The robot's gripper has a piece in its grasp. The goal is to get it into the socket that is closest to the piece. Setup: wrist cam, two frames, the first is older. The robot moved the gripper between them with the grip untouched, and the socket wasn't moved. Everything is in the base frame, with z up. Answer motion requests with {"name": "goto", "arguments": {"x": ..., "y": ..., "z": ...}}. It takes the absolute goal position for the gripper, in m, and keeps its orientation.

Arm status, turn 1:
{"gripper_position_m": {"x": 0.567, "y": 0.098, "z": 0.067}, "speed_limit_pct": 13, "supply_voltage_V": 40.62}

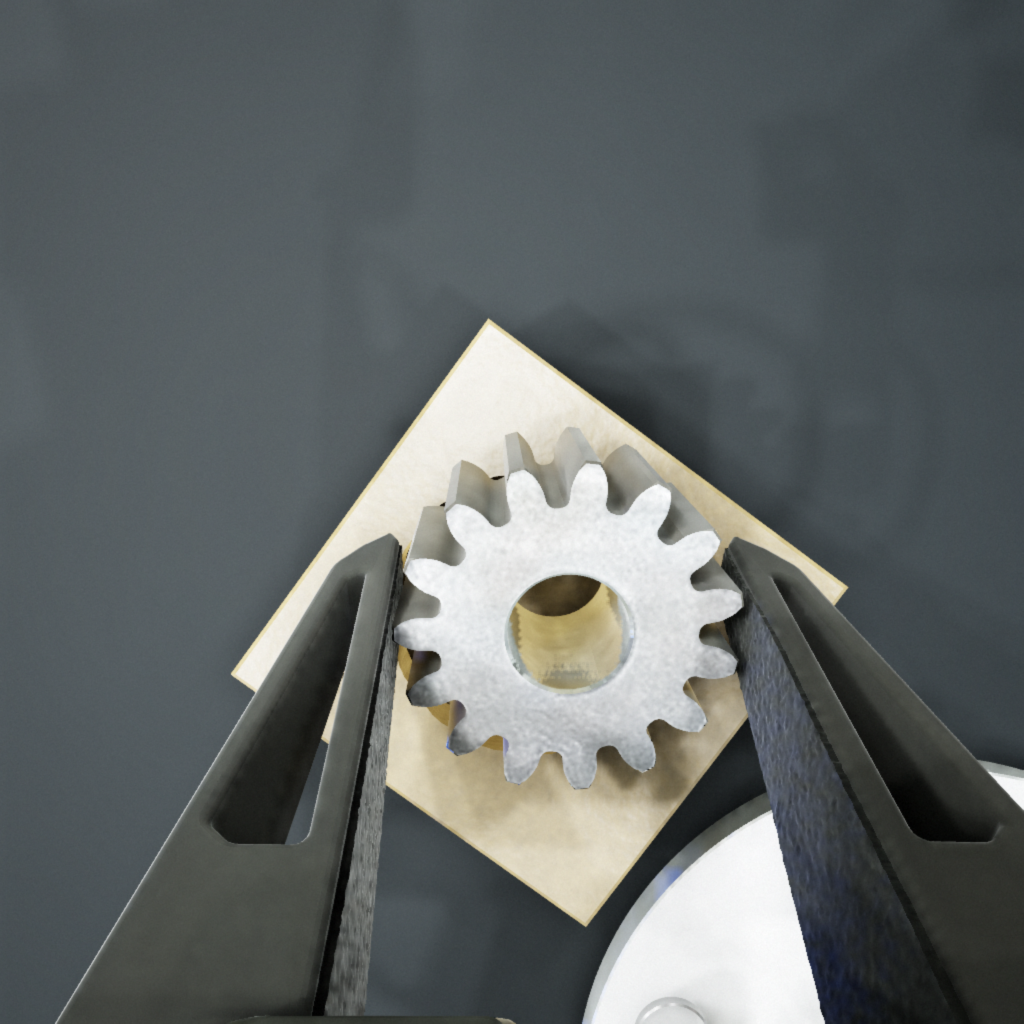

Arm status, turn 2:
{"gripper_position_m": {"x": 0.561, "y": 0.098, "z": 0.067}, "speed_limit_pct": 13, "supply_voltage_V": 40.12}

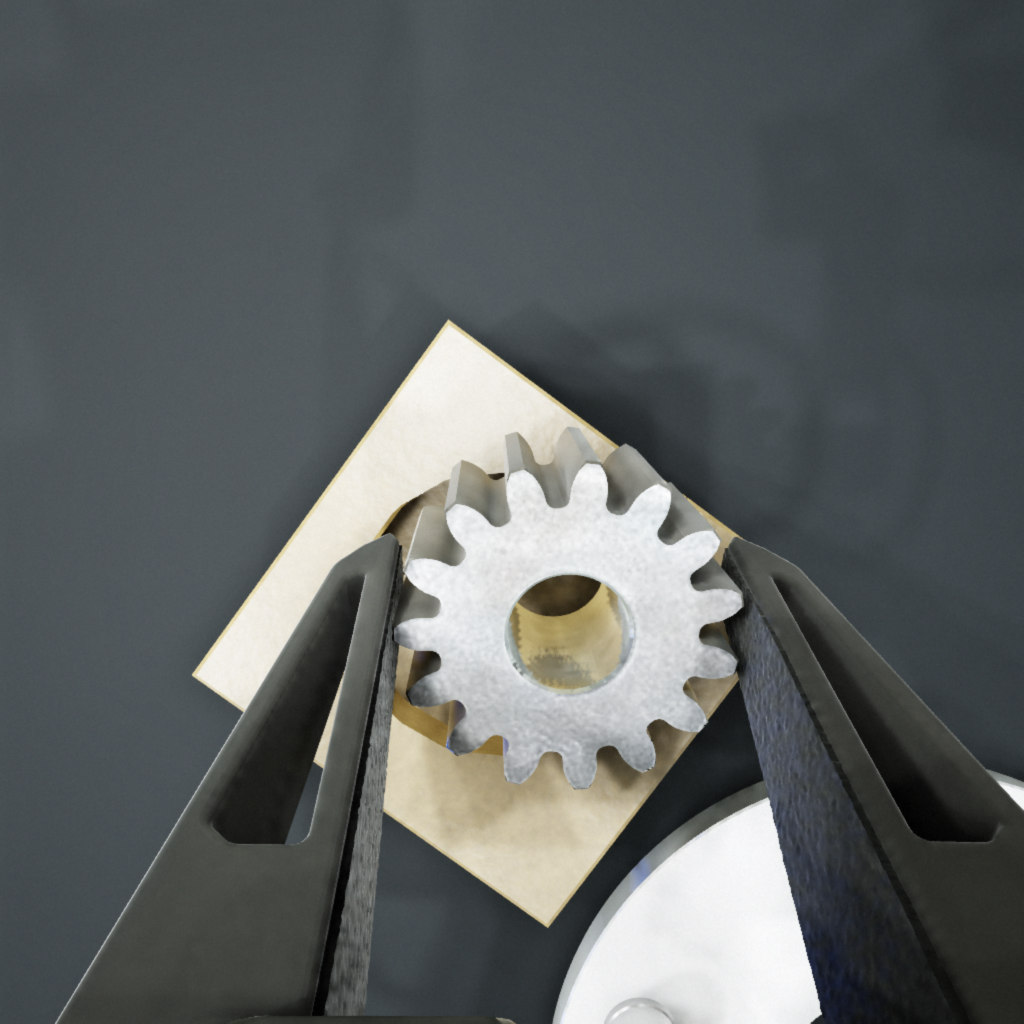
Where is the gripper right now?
{"x": 0.561, "y": 0.098, "z": 0.067}
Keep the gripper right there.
{"name": "goto", "arguments": {"x": 0.561, "y": 0.098, "z": 0.067}}
